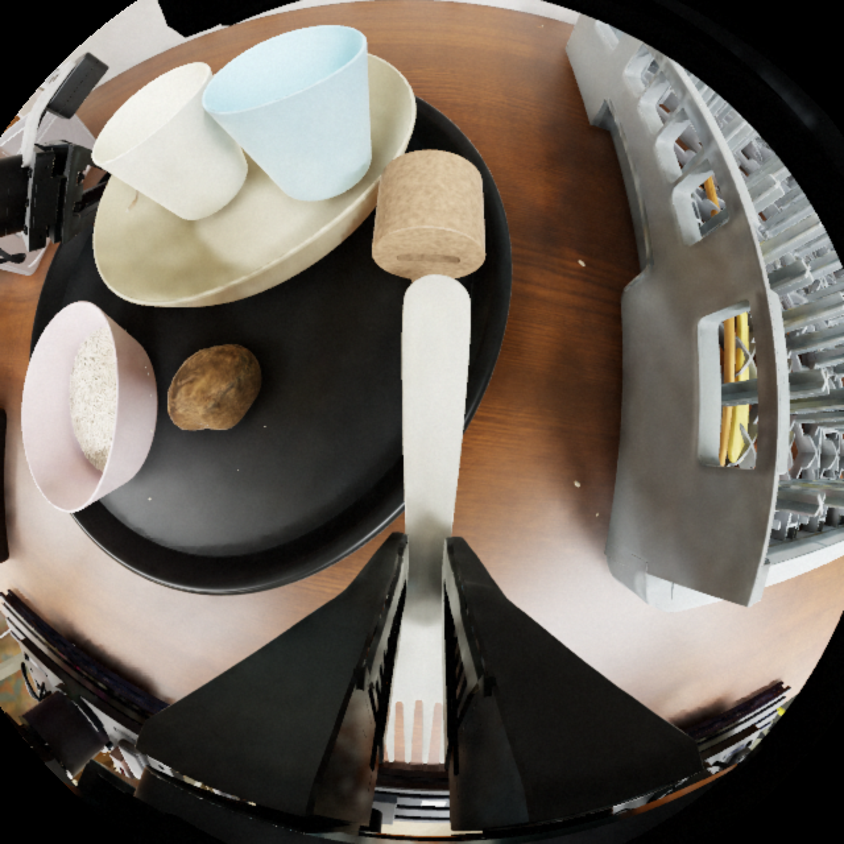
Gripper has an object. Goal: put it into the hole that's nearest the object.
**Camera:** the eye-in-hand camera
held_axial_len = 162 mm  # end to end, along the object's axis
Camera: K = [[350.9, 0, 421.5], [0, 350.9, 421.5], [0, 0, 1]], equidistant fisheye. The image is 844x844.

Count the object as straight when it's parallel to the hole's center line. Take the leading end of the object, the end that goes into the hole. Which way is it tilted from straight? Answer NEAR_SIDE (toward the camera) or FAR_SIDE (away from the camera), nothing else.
FAR_SIDE

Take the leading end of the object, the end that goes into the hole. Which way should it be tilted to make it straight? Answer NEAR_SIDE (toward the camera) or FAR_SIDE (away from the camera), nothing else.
NEAR_SIDE

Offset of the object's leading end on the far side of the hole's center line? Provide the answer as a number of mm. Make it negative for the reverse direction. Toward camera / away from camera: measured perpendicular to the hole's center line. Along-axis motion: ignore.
-6.1

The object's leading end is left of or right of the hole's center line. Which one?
Right

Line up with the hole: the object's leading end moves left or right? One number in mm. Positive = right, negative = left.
-3.6

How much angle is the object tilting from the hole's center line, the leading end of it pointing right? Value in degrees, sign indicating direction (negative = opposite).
+1
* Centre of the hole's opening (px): [428, 257]
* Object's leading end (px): [438, 275]
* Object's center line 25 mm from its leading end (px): [435, 339]
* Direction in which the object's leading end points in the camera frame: [0.05, -0.98, 0.21]
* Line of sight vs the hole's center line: 61°

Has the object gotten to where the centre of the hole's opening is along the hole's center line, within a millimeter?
No
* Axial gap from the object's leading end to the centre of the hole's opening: 10.5 mm
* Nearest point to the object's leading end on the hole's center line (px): [427, 282]
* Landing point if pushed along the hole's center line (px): [438, 250]
